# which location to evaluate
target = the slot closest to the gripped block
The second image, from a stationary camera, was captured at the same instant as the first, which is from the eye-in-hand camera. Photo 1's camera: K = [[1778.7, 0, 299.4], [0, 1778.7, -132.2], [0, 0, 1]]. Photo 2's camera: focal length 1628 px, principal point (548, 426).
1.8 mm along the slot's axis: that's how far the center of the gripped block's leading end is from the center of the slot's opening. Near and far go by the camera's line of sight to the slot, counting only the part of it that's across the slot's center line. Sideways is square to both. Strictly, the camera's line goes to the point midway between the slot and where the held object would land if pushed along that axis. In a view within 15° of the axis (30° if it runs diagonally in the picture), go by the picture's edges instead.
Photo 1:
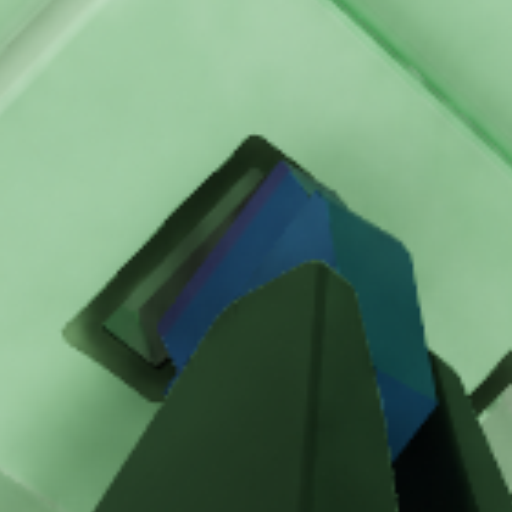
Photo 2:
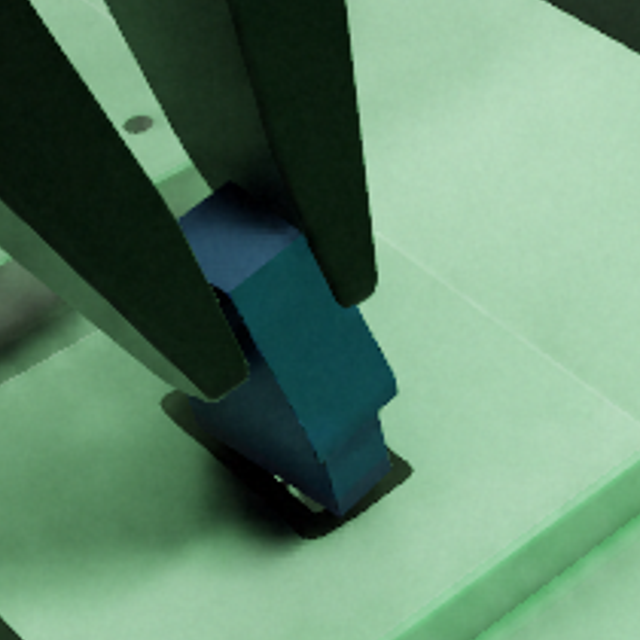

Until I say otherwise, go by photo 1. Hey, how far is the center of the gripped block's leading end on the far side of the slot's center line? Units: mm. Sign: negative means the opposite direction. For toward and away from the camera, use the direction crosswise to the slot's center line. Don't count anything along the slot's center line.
-0.1
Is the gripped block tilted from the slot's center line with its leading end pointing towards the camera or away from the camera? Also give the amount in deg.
Towards, 4°
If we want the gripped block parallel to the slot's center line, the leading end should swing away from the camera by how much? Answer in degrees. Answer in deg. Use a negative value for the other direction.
4
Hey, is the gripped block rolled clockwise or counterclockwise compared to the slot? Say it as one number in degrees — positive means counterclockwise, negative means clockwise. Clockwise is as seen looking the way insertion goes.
8
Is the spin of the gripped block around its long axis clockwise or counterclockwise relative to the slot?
Counterclockwise
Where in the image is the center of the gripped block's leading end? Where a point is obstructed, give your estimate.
(246, 258)
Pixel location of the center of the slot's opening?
(205, 269)
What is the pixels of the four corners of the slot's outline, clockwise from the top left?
(253, 164), (311, 213), (159, 373), (98, 327)
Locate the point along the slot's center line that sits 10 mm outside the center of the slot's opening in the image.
(234, 326)
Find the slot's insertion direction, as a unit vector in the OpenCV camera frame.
[-0.28, -0.26, 0.92]
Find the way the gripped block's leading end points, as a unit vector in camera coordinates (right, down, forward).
[-0.33, -0.30, 0.90]
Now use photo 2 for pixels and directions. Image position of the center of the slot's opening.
(284, 435)
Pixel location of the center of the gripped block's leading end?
(293, 447)
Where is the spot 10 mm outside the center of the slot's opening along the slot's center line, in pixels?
(267, 357)
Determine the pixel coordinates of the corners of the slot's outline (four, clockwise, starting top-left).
(190, 402), (255, 363), (382, 471), (315, 515)
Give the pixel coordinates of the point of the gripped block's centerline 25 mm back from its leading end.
(228, 242)
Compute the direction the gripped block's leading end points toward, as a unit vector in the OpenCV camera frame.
[0.08, 0.65, 0.76]
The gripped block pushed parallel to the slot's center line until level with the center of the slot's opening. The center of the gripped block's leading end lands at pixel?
(296, 461)
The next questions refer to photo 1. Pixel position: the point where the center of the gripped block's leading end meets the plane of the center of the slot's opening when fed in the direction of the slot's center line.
(240, 249)
